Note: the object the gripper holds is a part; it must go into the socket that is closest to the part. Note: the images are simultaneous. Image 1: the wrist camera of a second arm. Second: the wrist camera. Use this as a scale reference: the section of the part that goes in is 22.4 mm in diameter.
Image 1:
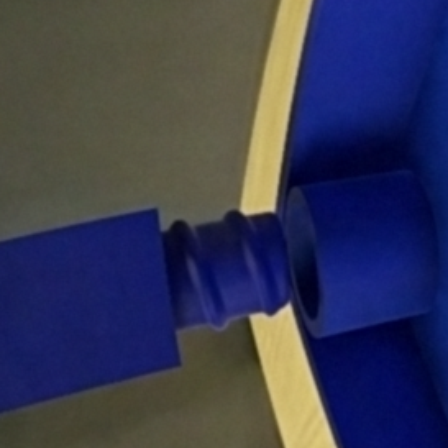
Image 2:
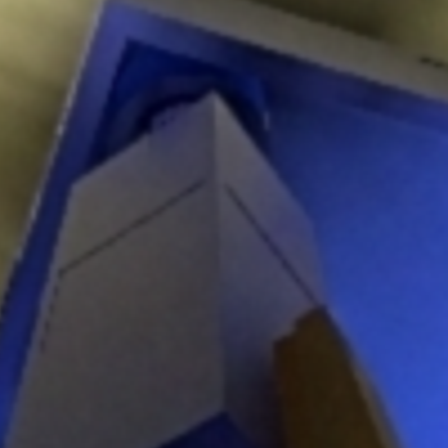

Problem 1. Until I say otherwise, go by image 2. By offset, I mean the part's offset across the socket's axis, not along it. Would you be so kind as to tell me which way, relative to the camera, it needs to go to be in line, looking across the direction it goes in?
Away from the camera
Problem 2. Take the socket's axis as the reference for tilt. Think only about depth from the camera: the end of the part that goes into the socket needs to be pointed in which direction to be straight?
Toward the camera
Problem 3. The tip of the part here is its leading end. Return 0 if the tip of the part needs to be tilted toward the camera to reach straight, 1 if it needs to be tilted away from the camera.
0
